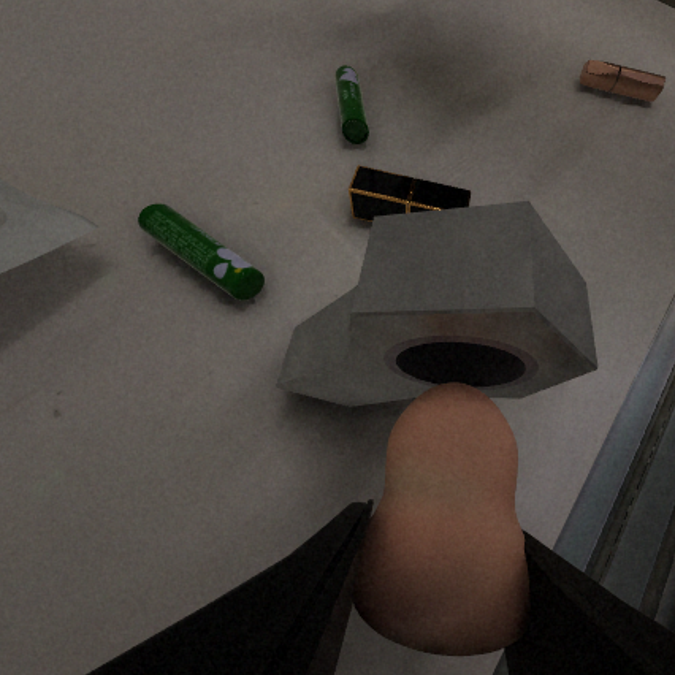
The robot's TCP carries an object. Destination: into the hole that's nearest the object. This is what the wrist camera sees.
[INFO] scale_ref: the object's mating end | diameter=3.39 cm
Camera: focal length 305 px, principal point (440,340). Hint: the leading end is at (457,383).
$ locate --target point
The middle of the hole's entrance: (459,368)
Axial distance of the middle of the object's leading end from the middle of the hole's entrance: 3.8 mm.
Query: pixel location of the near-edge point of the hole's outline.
(461,342)

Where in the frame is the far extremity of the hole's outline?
(458,386)

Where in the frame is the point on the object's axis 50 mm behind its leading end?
(441,599)

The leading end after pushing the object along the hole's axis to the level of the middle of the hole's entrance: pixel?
(457,370)

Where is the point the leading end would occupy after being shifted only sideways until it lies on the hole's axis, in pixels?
(458,381)

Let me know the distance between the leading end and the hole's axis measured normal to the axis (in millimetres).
1.9 mm

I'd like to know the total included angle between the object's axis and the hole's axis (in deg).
1°
